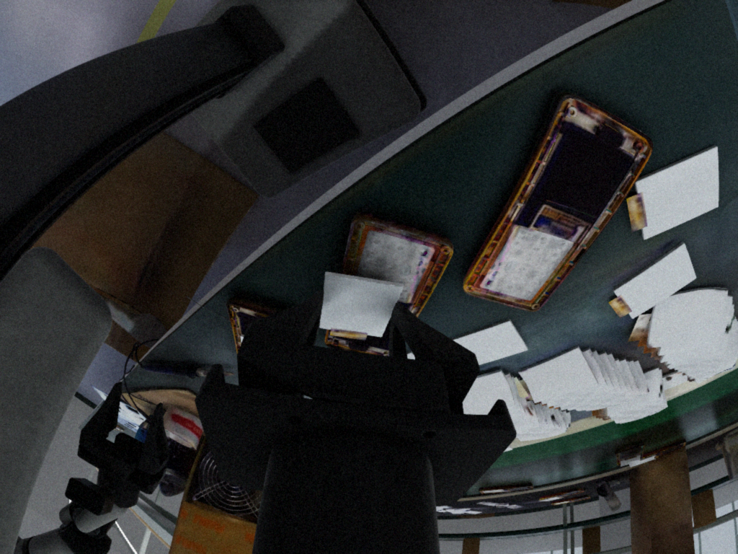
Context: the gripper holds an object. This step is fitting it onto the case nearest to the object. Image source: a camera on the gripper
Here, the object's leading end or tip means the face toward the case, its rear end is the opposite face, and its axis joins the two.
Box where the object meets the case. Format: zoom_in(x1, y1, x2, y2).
zoom_in(200, 120, 480, 400)
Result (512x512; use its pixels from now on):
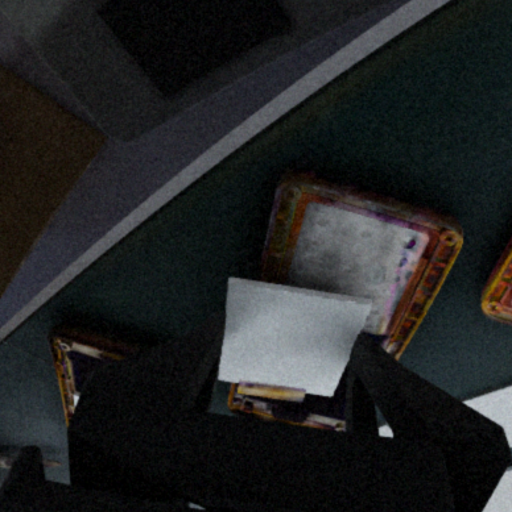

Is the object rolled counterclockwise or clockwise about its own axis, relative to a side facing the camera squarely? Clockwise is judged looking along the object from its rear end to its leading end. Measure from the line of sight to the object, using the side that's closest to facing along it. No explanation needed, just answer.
Clockwise

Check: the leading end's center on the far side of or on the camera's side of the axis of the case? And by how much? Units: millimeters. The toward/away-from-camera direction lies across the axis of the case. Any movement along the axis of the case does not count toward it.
6.8 mm to the camera's side

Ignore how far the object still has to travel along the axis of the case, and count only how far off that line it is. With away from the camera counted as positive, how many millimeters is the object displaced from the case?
-6.8 mm

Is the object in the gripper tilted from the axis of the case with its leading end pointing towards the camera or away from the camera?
Towards

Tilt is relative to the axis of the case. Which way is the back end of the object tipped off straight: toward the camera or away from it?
The back end is tipped away from the camera.

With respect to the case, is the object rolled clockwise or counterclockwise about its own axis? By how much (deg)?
2° counterclockwise

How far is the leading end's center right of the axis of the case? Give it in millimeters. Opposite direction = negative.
-11.5

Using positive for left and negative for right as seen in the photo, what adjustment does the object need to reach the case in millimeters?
-11.5 mm

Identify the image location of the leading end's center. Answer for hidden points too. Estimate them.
(287, 341)

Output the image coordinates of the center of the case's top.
(323, 339)

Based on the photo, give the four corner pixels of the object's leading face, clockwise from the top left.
(229, 275), (372, 298), (332, 391), (219, 374)

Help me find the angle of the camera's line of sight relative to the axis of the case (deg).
50

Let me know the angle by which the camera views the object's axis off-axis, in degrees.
58

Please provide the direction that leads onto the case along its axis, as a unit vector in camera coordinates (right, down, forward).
[0.15, -0.70, 0.70]

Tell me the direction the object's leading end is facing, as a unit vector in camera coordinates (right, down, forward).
[0.07, -0.79, 0.61]

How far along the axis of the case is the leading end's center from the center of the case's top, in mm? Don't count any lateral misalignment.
9.3 mm

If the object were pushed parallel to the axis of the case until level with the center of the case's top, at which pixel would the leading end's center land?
(292, 319)

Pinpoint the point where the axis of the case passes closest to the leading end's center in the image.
(319, 360)
